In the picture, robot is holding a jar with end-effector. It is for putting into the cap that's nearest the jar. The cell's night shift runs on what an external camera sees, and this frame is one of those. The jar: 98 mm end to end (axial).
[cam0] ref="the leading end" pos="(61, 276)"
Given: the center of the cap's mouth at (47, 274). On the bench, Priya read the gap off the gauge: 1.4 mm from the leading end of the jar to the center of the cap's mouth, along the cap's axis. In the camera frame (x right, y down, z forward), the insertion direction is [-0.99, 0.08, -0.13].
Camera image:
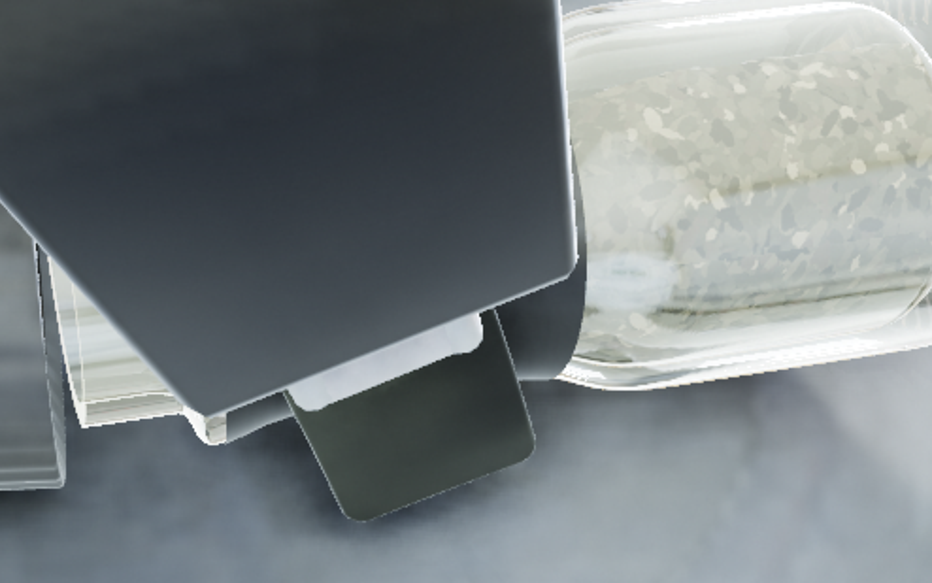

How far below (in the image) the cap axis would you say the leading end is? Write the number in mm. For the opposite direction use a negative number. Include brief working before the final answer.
Leading end at (61, 276), cap at (47, 274)
Gap along the axis ≈ 1.4 mm
Pushed straight in, it lands at (48, 277)
Its miss has a component of 2.8 px toward the bottom of the picture
Scale that way ≈ 9.39 px/mm
Offset = 2.8 / 9.39 = 0.3 mm
Answer: 0.3

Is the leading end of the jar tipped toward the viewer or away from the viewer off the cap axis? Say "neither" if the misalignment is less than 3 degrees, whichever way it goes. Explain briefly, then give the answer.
If it were straight, the jar would be seen about 88° from end-on
It's seen about 86° from end-on
Its rear end leans 88 - 86 = 2° toward the viewer, so its leading end points away from the viewer
Answer: neither

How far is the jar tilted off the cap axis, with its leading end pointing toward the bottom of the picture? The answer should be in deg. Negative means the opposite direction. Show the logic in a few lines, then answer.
Leading end at (61, 276)
50 mm back along its center line: (507, 216)
If it were straight, that would be at (504, 244)
The difference has a component of 27.9 px toward the top of the picture
At about 8.85 px/mm, that's 27.9 / 8.85 = 3.2 mm
Its rear end leans asin(3.2 / 50) = 4° that way, so its leading end points toward the bottom of the picture
Answer: 4

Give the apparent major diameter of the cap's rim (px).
370 px

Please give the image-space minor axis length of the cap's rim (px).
17 px

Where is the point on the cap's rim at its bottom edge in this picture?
(61, 456)

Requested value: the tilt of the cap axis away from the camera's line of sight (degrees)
88 degrees

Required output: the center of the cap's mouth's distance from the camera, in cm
12.6 cm

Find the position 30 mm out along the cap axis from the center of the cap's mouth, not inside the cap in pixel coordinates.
(327, 254)

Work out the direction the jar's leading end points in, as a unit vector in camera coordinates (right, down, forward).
[-0.99, 0.14, -0.09]

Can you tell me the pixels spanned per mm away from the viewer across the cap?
0.4
